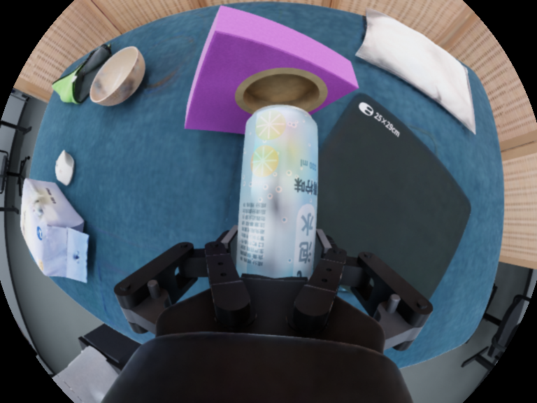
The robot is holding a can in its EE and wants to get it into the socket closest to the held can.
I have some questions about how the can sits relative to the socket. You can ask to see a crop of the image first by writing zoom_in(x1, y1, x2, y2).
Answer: zoom_in(100, 20, 420, 340)
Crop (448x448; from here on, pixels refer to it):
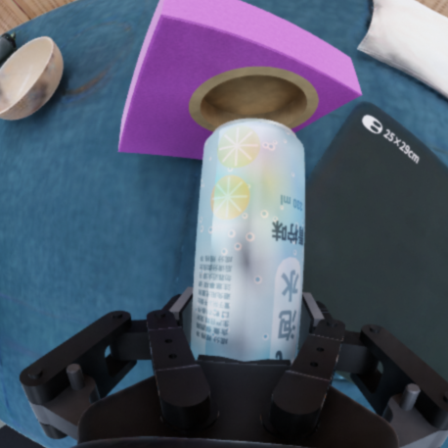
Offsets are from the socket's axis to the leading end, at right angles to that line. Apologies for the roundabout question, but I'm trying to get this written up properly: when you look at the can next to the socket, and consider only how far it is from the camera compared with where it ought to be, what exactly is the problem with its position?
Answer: It's too far from the camera
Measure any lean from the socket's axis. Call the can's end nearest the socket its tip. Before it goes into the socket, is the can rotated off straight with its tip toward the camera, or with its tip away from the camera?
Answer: It's rotated with its tip away from the camera.
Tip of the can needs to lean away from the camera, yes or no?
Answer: No
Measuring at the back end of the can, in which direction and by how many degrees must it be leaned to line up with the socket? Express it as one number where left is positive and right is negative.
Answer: -6°
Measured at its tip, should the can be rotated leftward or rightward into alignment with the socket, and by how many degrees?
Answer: Leftward, 6°
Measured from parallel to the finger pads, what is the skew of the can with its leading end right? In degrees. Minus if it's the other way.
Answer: 1
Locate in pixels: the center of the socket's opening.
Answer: [253, 108]
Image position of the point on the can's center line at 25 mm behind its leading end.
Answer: [252, 180]
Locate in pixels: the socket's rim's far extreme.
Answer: [255, 132]
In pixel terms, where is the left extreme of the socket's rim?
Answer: [200, 113]
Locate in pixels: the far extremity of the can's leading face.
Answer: [255, 157]
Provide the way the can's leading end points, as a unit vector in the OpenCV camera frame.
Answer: [0.06, -1.00, 0.06]
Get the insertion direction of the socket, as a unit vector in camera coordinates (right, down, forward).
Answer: [-0.04, -1.00, 0.04]
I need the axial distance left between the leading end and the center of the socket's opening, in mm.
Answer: 19.0
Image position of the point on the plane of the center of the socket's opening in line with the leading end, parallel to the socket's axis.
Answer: [252, 112]
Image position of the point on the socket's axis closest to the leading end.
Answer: [256, 136]
